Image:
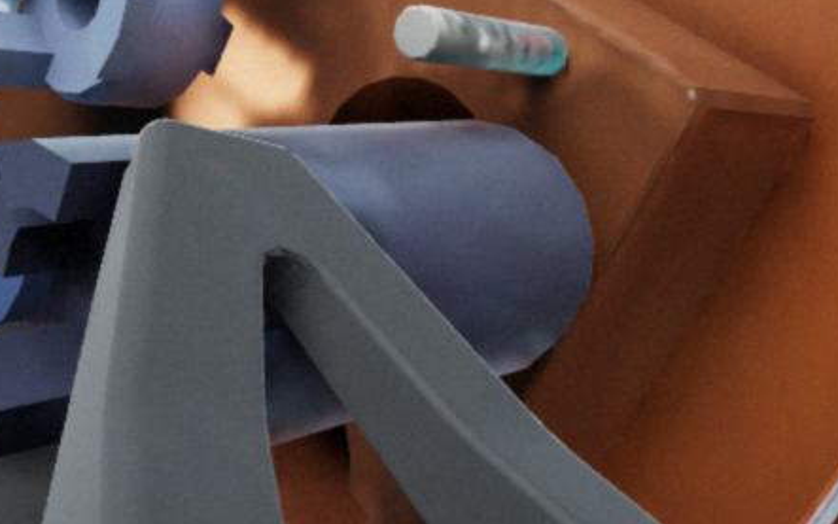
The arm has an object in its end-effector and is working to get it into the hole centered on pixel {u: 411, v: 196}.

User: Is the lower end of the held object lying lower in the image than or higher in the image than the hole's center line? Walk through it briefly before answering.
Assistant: Leading end at (488, 248), hole at (411, 196)
Gap along the axis ≈ 5.9 mm
Pushed straight in, it lands at (515, 246)
Its miss has a component of 54.3 px toward the bottom of the picture
Scale that way ≈ 8.14 px/mm
Offset = 54.3 / 8.14 = 6.7 mm
So: Lower
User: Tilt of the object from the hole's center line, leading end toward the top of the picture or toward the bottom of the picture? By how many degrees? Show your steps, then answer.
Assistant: Leading end at (488, 248)
50 mm back along its center line: (150, 306)
If it were straight, that would be at (163, 274)
The difference has a component of 32.1 px toward the bottom of the picture
At about 11.77 px/mm, that's 32.1 / 11.77 = 2.7 mm
Its back end leans asin(2.7 / 50) = 3° that way, so its leading end points toward the top of the picture
So: 3 degrees up
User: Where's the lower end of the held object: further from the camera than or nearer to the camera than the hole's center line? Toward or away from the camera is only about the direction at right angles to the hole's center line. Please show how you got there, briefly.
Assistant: Leading end at (488, 248), hole at (411, 196)
Gap along the axis ≈ 5.9 mm
Pushed straight in, it lands at (515, 246)
Its miss has a component of 102.1 px nearer to the camera
Scale that way ≈ 6.76 px/mm
Offset = 102.1 / 6.76 = 15.1 mm
So: Nearer
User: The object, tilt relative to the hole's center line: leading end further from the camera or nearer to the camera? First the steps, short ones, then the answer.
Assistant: If it were straight, the object would be seen about 33° from end-on
It's seen about 36° from end-on
Its back end leans 36 - 33 = 3° further from the camera, so its leading end points nearer to the camera
So: Nearer
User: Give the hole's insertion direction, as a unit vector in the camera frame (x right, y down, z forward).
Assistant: [0.64, -0.02, 0.77]
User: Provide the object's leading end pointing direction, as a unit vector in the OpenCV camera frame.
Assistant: [0.67, -0.07, 0.74]
